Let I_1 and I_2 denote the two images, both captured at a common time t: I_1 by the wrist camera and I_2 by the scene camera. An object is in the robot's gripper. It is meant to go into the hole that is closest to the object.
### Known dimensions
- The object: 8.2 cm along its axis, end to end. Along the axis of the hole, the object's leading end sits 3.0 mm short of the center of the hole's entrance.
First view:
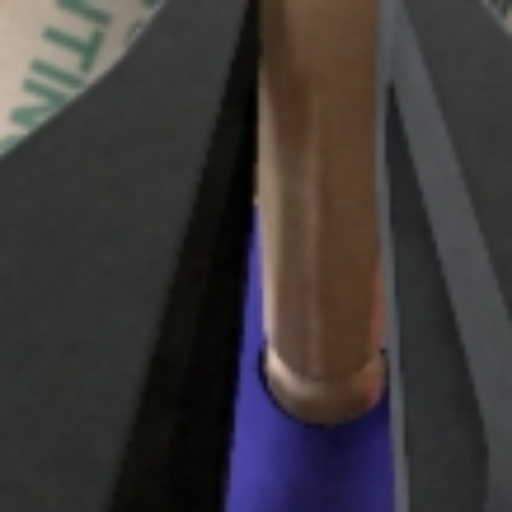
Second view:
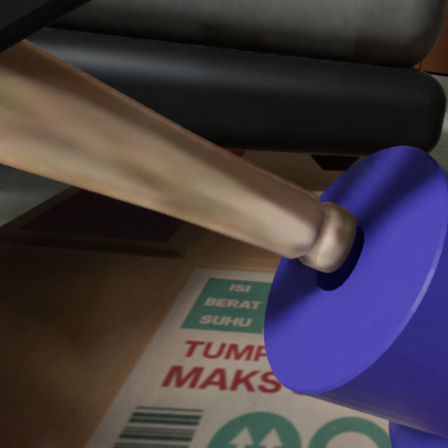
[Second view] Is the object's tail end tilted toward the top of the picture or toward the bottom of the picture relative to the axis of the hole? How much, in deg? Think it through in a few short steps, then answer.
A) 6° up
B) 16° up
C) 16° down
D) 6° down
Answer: Leading end at [336, 241]
50 mm back along its center line: [70, 127]
If it were straight, that would be at [89, 94]
The difference has a component of 37.7 px toward the bottom of the picture
At about 6.7 px/mm, that's 37.7 / 6.7 = 5.6 mm
Its tail end leans asin(5.6 / 50) = 6° that way, so its leading end points toward the top of the picture
=> D
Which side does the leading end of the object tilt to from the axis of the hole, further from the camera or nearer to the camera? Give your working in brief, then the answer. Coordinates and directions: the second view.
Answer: If it were straight, the object would be seen about 62° from end-on
It's seen about 57° from end-on
Its tail end leans 62 - 57 = 5° nearer to the camera, so its leading end points further from the camera
=> further
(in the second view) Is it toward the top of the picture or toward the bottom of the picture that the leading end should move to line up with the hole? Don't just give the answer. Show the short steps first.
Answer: Leading end at [336, 241], hole at [339, 257]
Gap along the axis ≈ 3.0 mm
Pushed straight in, it lands at [346, 247]
Its miss has a component of 12.3 px toward the top of the picture
Scale that way ≈ 4.43 px/mm
Offset = 12.3 / 4.43 = 2.8 mm
=> down
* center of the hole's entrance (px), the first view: [319, 373]
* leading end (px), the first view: [324, 380]
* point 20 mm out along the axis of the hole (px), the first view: [337, 286]
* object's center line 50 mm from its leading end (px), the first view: [321, 85]
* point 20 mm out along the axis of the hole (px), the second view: [263, 214]
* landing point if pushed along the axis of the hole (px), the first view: [321, 392]
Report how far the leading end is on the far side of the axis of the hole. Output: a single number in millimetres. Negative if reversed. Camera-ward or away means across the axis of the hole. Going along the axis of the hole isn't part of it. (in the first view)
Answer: -2.7
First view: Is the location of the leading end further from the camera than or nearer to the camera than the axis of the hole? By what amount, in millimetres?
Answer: nearer, 2.7 mm
